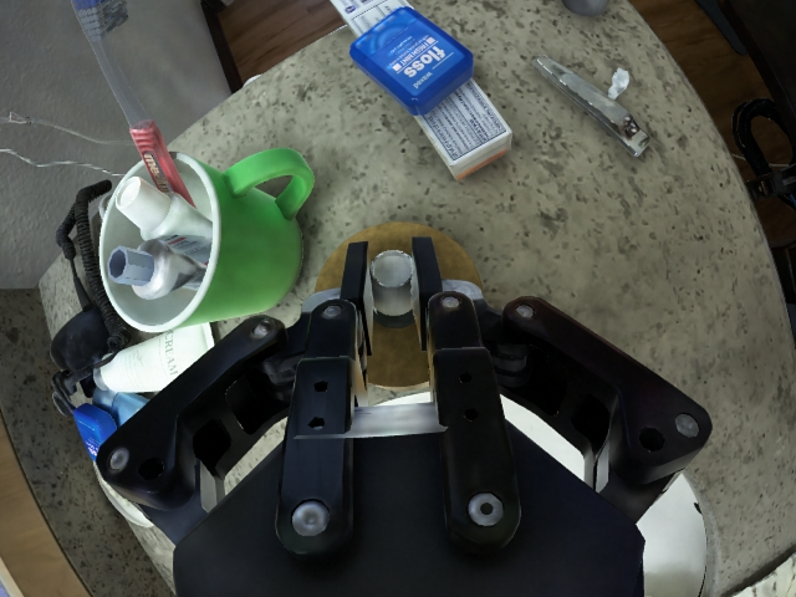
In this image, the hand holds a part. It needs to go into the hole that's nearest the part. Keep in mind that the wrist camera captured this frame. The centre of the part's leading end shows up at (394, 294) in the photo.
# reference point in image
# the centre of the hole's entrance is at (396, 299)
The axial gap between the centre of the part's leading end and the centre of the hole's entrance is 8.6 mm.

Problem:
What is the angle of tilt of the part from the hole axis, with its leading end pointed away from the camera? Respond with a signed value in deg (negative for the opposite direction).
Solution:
-9
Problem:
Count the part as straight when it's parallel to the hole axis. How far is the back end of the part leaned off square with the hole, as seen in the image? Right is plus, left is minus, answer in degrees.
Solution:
5°
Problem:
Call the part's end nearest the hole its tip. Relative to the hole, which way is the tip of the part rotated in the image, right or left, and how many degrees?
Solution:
Left, 5 degrees
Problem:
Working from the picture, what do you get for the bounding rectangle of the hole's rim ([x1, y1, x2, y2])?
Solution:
[372, 275, 421, 323]
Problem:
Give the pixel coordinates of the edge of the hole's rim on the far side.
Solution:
(389, 276)
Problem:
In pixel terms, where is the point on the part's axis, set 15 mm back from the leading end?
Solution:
(392, 274)
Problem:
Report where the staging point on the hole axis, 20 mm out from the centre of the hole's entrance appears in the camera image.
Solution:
(391, 283)
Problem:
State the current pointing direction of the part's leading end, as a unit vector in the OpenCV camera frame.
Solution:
[0.04, 0.44, 0.89]
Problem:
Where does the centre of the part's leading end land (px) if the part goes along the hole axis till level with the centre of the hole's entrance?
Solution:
(396, 300)
